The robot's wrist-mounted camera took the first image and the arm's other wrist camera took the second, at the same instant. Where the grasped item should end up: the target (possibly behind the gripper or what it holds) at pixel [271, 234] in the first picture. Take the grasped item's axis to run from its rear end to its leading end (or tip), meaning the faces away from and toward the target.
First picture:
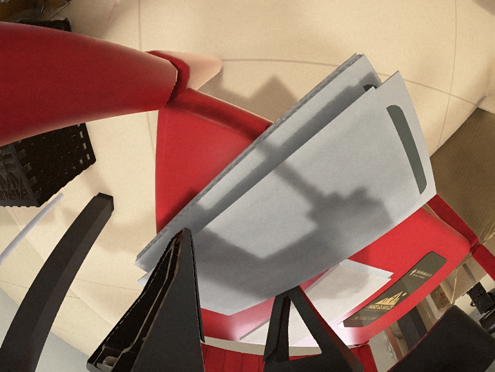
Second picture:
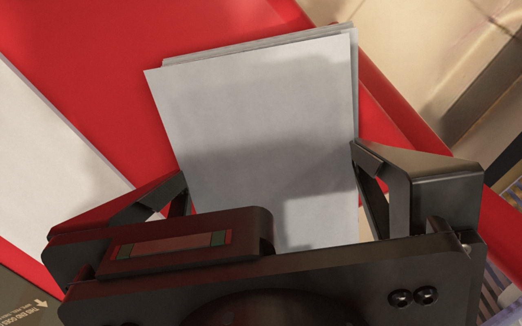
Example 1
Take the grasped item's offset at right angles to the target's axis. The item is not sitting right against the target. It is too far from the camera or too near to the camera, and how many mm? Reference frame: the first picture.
Too far from the camera, by 4 mm.
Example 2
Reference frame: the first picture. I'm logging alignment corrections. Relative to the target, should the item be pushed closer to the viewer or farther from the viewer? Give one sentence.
It should be pushed closer to the viewer.
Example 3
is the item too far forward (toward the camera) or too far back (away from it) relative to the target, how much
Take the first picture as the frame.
too far back, 4 mm
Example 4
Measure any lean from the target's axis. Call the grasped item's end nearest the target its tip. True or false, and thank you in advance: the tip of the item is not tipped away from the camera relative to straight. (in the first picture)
True
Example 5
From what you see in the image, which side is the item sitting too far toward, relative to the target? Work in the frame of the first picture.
The right
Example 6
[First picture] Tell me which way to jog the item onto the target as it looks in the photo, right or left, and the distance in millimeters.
Left, 4 millimeters
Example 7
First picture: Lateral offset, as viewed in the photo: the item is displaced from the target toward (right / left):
Right
